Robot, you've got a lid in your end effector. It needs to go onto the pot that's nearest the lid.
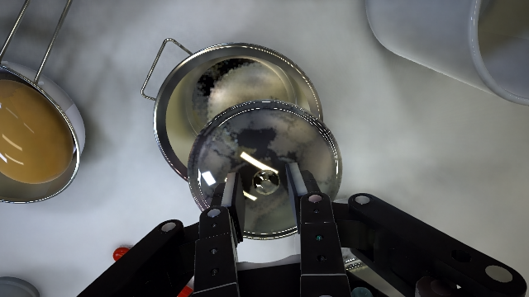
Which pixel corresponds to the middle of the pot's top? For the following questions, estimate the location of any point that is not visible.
[239, 130]
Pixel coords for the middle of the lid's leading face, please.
[265, 175]
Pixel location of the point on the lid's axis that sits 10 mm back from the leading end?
[266, 182]
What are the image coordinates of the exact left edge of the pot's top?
[154, 133]
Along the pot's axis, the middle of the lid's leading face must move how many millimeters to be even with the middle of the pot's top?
11 mm
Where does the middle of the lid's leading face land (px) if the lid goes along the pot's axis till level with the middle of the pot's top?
[264, 165]
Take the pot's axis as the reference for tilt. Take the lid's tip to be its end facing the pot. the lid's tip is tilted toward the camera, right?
no
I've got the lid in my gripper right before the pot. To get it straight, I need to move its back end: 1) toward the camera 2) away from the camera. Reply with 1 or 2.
2
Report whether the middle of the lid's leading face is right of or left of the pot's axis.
Right
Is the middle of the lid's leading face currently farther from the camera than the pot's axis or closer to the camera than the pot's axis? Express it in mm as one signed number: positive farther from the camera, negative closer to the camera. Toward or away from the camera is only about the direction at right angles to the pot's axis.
25
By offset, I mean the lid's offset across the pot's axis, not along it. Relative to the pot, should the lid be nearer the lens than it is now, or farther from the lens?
Nearer
